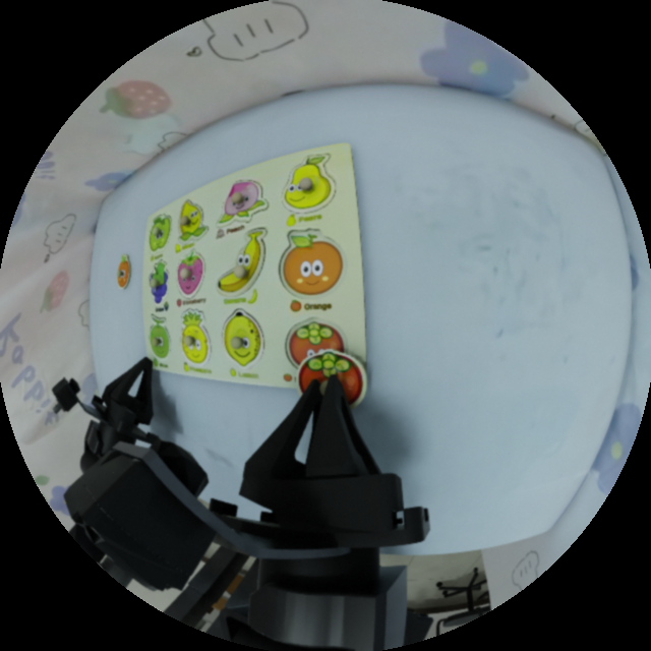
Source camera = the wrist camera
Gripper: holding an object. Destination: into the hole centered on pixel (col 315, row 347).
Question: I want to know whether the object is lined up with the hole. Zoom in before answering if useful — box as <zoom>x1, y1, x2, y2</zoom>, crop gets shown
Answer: <zoom>210, 270, 410, 470</zoom>
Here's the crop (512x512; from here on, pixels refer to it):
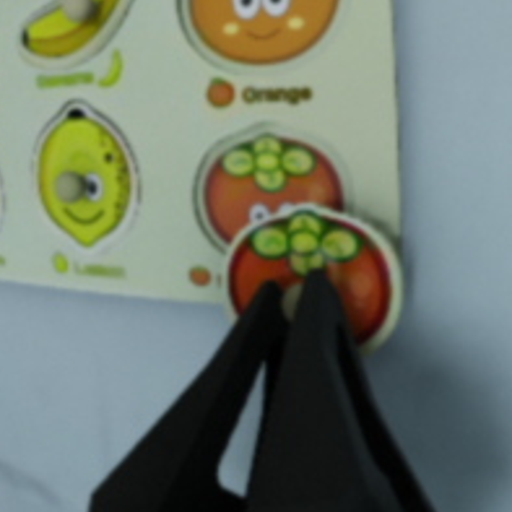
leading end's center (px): (310, 285)
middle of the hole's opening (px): (270, 200)
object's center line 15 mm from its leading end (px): (292, 297)
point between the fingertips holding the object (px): (300, 286)
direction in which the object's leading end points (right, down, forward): [0.33, 0.03, 0.94]
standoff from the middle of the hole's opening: 0.0213 m
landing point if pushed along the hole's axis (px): (325, 264)
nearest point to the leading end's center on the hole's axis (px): (248, 213)

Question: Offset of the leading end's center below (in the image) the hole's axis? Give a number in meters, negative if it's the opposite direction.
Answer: 0.0203

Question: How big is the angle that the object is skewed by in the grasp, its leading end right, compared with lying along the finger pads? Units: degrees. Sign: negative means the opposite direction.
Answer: 0.3

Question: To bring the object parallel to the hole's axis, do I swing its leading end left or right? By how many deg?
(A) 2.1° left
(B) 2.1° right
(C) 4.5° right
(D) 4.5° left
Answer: D

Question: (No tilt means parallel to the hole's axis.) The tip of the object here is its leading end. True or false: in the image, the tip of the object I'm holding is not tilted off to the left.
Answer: True

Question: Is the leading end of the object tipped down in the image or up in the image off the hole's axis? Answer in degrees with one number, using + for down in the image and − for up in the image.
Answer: 6.2
